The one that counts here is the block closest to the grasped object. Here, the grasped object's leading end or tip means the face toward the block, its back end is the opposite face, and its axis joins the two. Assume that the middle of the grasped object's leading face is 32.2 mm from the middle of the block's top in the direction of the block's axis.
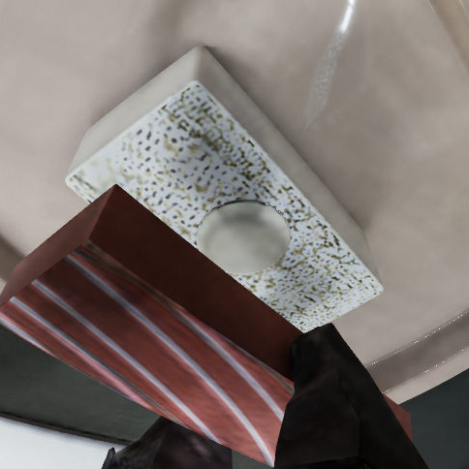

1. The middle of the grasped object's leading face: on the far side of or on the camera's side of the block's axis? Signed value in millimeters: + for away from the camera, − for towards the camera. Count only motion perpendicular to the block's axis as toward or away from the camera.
-2
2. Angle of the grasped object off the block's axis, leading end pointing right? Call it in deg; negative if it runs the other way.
5
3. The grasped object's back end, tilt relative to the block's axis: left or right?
Left
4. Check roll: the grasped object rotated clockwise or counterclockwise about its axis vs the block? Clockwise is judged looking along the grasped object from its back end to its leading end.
Counterclockwise
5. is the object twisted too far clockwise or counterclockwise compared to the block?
counterclockwise
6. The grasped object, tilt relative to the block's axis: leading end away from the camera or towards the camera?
Towards
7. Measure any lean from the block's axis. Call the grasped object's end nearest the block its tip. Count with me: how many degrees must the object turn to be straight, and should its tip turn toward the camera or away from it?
5 degrees, away from the camera.
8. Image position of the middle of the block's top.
(240, 245)
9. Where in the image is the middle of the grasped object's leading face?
(246, 358)
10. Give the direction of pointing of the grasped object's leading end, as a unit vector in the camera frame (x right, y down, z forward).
[0.04, -0.68, 0.73]
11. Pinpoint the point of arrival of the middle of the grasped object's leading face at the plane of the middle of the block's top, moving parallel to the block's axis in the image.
(240, 237)
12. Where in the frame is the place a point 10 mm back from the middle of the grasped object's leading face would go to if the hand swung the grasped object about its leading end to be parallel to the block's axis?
(249, 408)
